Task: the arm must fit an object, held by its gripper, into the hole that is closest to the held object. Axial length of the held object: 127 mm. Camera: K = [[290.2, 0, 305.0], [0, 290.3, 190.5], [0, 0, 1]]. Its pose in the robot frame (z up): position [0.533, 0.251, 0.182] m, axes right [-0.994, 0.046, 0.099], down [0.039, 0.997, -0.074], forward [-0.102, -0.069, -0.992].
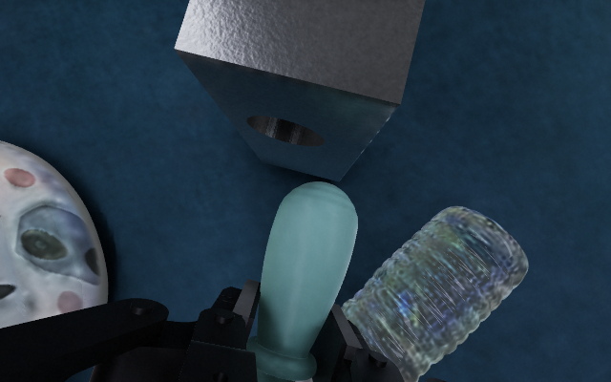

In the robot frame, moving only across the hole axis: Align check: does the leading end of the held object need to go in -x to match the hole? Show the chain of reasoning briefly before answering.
Move right ≈ -22.0 mm, along [-0.95, 0.30, 0.05]
Move away from the camera ≈ 2.3 mm, along [-0.05, 0.01, -1.00]
x: -22.0 × -0.95 + 2.3 × -0.05 = 20.8 mm
Answer: no
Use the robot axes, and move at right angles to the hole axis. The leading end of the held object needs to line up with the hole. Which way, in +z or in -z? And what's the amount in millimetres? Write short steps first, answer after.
Move right ≈ -22.0 mm, along [-0.95, 0.30, 0.05]
Move away from the camera ≈ 2.3 mm, along [-0.05, 0.01, -1.00]
z: -22.0 × 0.05 + 2.3 × -1.0 = -3.4 mm
Answer: -z, 3.4 mm
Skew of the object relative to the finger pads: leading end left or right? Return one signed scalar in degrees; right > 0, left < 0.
-1
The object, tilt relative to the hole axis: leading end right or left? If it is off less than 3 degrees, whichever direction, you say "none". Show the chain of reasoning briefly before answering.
Leading end at (327, 184)
50 mm back along its center line: (293, 310)
If it were straight, that would be at (295, 306)
The difference has a component of 2.7 px left
At about 2.63 px/mm, that's 2.7 / 2.63 = 1.0 mm
Its back end leans asin(1.0 / 50) = 1° that way, so its leading end points right
Answer: none
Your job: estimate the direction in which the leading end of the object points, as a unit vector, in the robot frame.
[-0.32, -0.94, -0.15]
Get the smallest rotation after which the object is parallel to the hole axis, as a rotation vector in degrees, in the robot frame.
[-8, 3, 2]
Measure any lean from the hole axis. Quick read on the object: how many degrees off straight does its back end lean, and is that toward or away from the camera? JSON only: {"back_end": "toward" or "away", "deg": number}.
{"back_end": "toward", "deg": 8}
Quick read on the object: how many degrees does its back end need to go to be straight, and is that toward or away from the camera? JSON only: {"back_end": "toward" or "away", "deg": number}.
{"back_end": "away", "deg": 8}
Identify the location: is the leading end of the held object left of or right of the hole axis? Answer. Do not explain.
right
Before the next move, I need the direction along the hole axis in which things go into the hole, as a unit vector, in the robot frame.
[-0.30, -0.95, 0.00]
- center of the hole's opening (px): (285, 132)
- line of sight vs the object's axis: 74 degrees
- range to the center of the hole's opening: 12.5 cm
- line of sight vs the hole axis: 75 degrees
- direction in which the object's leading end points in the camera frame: [0.26, -0.93, 0.24]
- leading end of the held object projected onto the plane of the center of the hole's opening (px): (337, 144)
